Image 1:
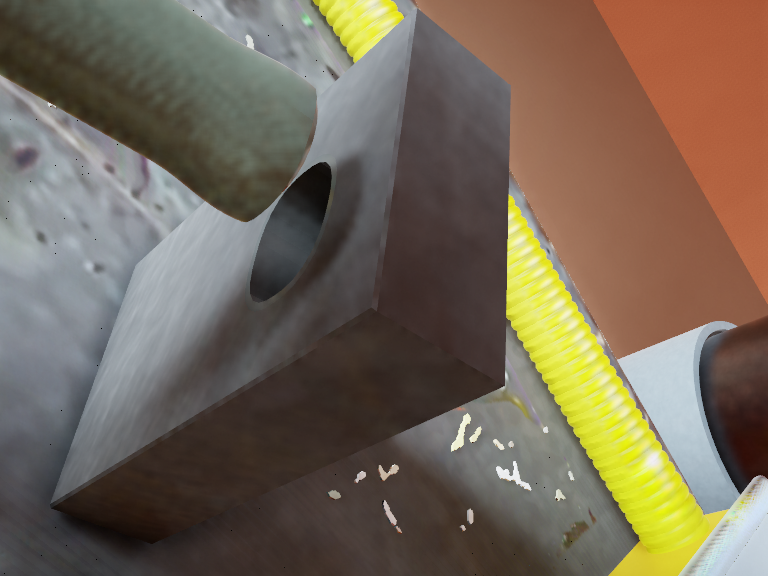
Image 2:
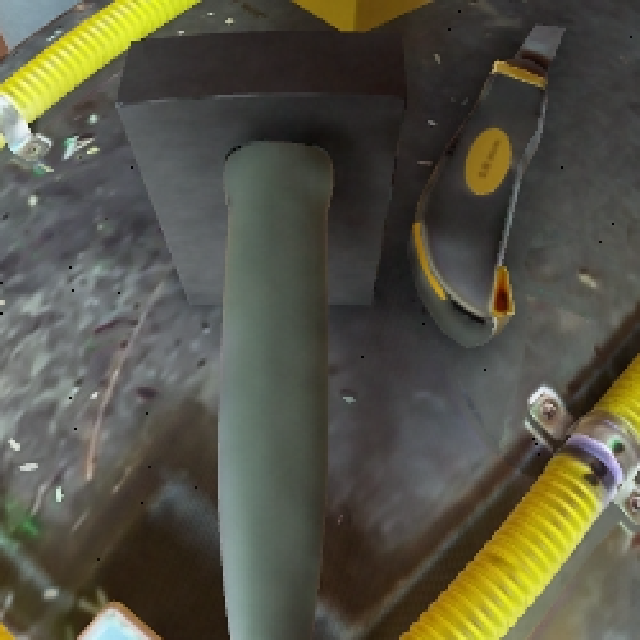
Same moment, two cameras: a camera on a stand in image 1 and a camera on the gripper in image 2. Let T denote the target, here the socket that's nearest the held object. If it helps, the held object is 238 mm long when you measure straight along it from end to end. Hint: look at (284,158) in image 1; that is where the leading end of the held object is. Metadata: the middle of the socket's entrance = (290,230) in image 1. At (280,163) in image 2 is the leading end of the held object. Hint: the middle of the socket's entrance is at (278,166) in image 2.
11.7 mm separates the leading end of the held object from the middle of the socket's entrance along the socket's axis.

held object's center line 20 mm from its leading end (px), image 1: (175,88)
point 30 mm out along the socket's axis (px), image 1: (140,140)
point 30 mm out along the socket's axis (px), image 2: (274,255)
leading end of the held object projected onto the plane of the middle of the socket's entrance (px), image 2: (281,129)
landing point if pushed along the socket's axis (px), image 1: (342,195)
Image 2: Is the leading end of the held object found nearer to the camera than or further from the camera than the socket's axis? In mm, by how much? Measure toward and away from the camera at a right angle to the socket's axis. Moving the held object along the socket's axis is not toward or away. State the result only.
16 mm nearer
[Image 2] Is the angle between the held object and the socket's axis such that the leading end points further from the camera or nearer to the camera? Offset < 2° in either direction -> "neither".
neither
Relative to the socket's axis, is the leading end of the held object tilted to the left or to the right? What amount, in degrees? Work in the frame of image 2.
0°
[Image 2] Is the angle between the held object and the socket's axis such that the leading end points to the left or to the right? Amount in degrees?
0°
